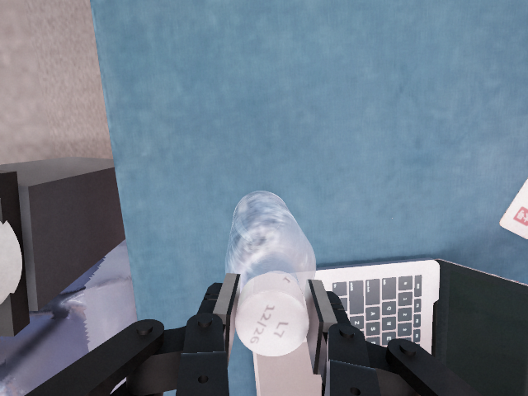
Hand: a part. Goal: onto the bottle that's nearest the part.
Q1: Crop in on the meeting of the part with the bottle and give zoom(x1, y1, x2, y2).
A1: zoom(220, 240, 330, 350)
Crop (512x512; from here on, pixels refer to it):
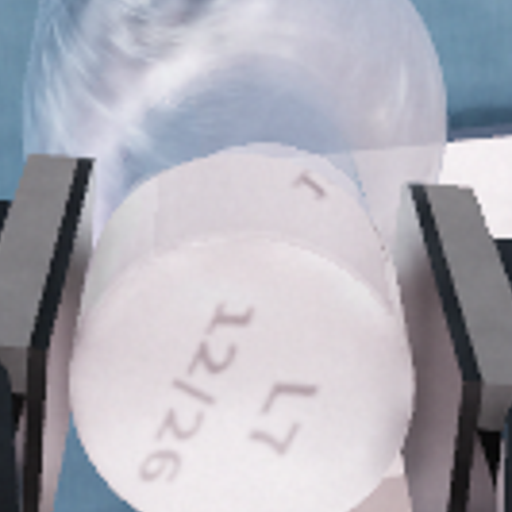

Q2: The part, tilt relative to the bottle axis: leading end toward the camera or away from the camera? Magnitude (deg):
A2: 1° away

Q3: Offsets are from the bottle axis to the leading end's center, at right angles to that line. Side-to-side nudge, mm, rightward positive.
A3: 3 mm

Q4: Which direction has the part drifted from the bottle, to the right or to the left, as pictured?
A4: It has drifted to the left.

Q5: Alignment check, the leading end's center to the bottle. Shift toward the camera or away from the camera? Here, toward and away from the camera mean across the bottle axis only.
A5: away

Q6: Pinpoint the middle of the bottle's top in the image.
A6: (260, 253)

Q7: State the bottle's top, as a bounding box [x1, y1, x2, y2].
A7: [143, 144, 376, 358]

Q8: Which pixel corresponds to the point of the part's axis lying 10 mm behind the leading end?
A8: (239, 354)

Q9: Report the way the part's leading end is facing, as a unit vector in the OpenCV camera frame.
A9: [0.03, -0.19, 0.98]

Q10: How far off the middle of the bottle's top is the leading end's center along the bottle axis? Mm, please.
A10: 11 mm

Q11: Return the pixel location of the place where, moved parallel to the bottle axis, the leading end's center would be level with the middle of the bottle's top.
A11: (233, 247)
